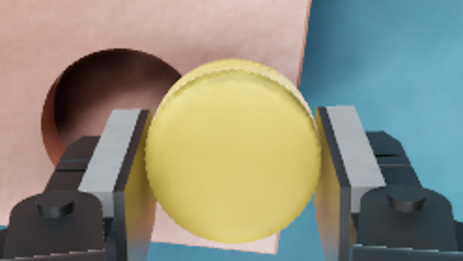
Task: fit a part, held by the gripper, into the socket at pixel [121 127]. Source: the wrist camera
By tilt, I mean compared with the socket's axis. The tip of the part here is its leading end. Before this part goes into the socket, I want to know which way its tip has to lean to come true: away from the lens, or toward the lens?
Toward the lens

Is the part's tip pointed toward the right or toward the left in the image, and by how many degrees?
Toward the right, 2°

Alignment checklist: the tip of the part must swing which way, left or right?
left

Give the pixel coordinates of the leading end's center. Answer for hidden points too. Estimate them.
(233, 138)

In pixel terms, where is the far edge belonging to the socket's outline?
(106, 201)

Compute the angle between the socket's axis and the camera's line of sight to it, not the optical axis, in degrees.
18

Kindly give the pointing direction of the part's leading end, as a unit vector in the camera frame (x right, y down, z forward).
[-0.01, -0.07, 1.00]

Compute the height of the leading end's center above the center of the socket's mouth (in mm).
7.1

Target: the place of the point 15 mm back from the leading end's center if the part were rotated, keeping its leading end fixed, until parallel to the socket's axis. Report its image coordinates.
(233, 164)

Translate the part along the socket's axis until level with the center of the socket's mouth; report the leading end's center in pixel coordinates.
(233, 128)
